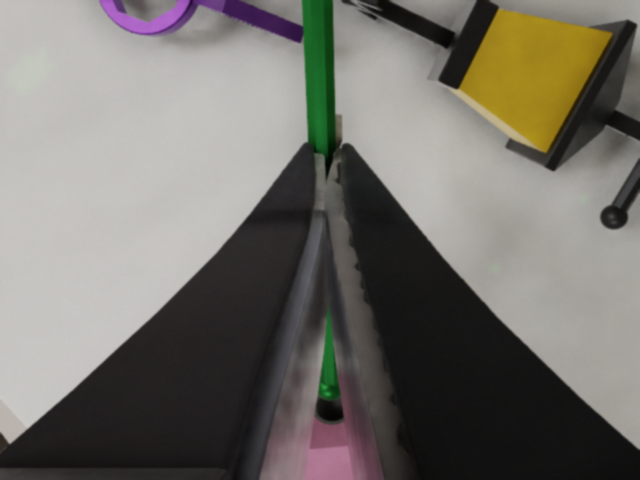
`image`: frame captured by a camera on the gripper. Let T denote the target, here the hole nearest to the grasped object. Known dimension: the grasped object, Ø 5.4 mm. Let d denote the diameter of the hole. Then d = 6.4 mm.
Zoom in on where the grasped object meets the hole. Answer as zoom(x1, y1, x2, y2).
zoom(250, 290, 440, 480)
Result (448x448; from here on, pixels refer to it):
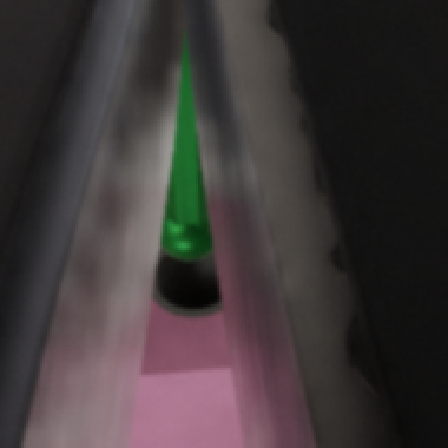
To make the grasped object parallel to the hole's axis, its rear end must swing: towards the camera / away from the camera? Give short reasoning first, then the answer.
If it were straight, the grasped object would be seen about 38° from end-on
It's seen about 48° from end-on
Its rear end leans 48 - 38 = 10° away from the camera, so its leading end points towards the camera
So: towards
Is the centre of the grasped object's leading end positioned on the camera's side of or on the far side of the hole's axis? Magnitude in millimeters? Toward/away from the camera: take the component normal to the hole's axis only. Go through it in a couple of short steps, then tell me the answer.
Leading end at (189, 251), hole at (193, 276)
Gap along the axis ≈ 6.7 mm
Pushed straight in, it lands at (192, 304)
Its miss has a component of 28.5 px towards the camera
Scale that way ≈ 10.26 px/mm
Offset = 28.5 / 10.26 = 2.8 mm
So: 2.8 mm to the camera's side
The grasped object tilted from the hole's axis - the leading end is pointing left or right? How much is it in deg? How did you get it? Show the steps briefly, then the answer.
Leading end at (189, 251)
10 mm back along its center line: (186, 148)
If it were straight, that would be at (186, 164)
The difference has a component of 1.0 px right
At about 13.53 px/mm, that's 1.0 / 13.53 = 0.1 mm
Its rear end leans asin(0.1 / 10) = 1° that way, so its leading end points left
So: 1° left
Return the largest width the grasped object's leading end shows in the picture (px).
62
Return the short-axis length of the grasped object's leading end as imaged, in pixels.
43
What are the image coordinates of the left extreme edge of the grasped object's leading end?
(158, 252)
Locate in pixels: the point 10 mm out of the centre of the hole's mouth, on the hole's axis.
(190, 195)
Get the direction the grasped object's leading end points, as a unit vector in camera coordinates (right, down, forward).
[0.03, 0.89, 0.46]
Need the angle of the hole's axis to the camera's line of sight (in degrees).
37
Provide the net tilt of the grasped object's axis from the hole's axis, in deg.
10
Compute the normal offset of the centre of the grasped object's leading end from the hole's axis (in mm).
2.8
